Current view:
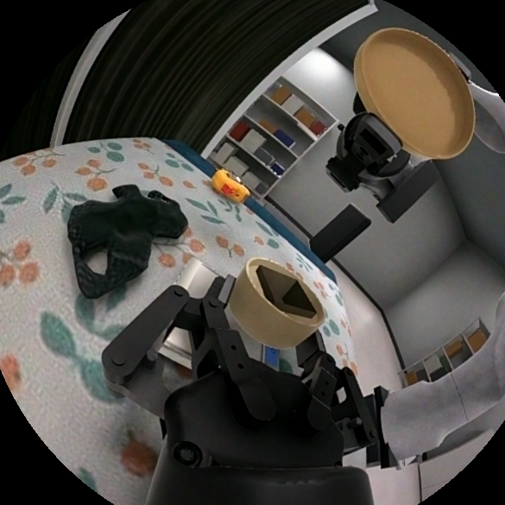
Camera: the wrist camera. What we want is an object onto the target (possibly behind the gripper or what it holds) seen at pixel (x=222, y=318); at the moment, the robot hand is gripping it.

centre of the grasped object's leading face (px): [266, 314]
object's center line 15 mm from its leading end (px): [277, 301]
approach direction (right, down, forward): [-0.65, 0.61, 0.45]
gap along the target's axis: 39.3 mm
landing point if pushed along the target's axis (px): [237, 335]
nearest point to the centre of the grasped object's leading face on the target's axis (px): [249, 295]
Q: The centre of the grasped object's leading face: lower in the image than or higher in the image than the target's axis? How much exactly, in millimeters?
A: 19.2 mm lower
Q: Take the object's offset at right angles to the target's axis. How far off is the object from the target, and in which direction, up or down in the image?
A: 19.2 mm down
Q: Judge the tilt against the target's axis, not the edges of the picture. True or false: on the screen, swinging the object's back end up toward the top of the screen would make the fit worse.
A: True
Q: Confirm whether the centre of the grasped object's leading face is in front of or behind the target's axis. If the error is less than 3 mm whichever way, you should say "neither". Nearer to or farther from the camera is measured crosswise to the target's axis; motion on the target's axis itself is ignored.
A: neither
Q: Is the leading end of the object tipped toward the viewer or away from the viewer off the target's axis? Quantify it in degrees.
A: 4° toward
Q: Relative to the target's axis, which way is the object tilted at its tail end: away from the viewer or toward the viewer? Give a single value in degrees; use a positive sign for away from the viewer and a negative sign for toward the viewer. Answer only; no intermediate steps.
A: 4
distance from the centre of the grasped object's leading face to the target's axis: 19.3 mm
